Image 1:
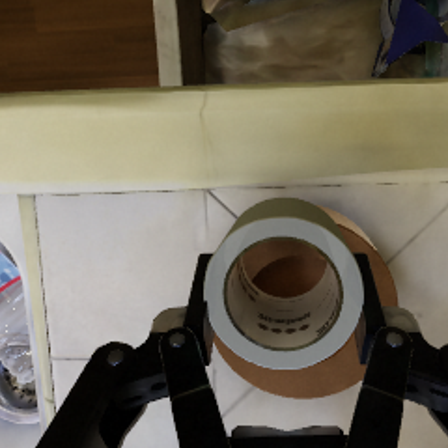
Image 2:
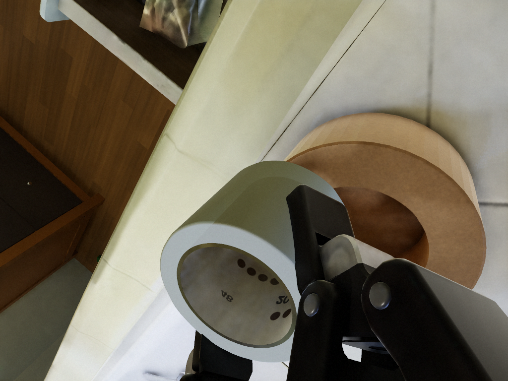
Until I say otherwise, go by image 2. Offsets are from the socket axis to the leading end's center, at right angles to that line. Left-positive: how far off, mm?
32.1 mm
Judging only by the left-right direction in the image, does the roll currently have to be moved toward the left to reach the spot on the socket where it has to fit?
No
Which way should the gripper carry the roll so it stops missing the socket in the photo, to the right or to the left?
It should carry it to the right.
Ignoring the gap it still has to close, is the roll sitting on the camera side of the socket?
Yes
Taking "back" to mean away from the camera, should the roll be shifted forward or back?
back
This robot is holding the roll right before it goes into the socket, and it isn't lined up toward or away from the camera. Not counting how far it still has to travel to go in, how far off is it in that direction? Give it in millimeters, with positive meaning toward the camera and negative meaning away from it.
+4.6 mm
